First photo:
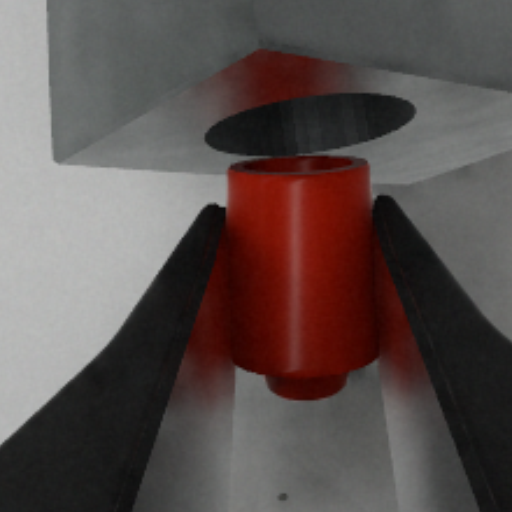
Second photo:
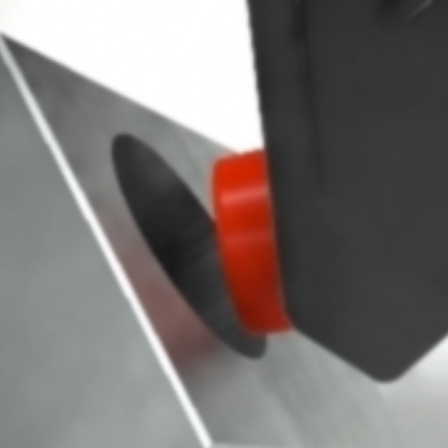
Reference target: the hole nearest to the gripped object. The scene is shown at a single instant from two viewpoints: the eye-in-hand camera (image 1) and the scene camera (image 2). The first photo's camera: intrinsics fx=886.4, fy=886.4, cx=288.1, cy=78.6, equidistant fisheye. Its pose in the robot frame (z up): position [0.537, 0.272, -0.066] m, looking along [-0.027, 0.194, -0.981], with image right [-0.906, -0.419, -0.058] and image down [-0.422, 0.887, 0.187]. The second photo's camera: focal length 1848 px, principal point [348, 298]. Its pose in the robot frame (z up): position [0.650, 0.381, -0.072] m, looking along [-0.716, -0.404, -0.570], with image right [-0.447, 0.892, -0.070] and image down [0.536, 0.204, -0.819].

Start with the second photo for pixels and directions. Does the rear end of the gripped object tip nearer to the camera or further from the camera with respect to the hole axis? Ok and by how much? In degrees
Further, 3.9°
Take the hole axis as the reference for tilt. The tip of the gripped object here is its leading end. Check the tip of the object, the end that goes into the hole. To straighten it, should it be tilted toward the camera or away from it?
Away from it
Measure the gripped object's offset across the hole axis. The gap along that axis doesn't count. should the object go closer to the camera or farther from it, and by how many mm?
farther from the camera, 1.1 mm
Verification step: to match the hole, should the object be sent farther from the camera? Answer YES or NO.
YES
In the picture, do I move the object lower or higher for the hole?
Move it higher in the picture.
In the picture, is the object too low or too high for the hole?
It's too low in the picture.
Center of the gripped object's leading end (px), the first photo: [298, 164]
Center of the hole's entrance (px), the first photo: [310, 127]
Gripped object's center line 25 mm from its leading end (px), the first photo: [306, 364]
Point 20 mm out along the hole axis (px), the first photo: [334, 298]
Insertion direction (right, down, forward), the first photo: [-0.13, -0.94, 0.32]
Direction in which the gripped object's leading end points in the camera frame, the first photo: [-0.04, -1.00, -0.04]
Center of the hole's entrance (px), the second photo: [191, 245]
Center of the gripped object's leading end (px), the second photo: [234, 247]
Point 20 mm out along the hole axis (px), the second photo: [368, 132]
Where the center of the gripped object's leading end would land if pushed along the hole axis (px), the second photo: [202, 268]
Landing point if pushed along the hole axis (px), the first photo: [294, 133]
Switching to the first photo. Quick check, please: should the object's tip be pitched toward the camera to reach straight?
No
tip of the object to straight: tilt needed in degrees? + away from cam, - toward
+21.0°
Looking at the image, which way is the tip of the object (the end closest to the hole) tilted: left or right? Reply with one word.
right
